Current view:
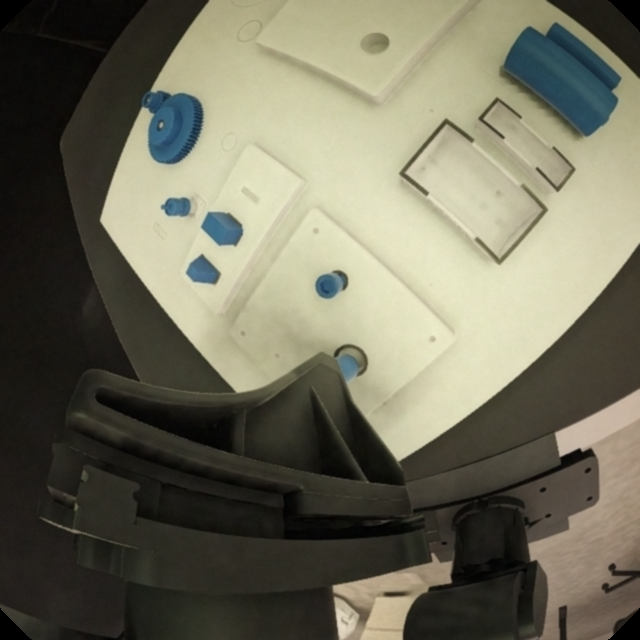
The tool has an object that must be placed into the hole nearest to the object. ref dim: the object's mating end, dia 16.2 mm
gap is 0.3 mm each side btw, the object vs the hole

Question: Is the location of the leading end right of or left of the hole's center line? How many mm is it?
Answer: left, 0.9 mm
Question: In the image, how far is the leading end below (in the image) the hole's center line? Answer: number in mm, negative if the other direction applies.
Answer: 1.7
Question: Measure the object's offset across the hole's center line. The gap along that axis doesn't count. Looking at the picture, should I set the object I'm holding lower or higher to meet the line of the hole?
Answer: higher
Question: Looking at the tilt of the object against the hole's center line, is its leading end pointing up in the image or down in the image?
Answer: down
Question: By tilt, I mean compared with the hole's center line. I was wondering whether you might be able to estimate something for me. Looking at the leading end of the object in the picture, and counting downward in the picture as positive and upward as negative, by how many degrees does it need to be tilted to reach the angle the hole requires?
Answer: -8°
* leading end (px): (346, 366)
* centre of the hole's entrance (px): (350, 361)
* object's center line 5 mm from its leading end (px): (343, 369)
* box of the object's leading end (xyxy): [334, 353, 359, 379]
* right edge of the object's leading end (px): (359, 369)
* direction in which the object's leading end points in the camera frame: [0.47, -0.13, 0.87]
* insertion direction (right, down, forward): [0.38, -0.27, 0.88]
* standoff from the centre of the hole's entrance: 5.3 mm
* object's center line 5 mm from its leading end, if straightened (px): (344, 370)
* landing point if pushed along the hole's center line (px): (349, 363)
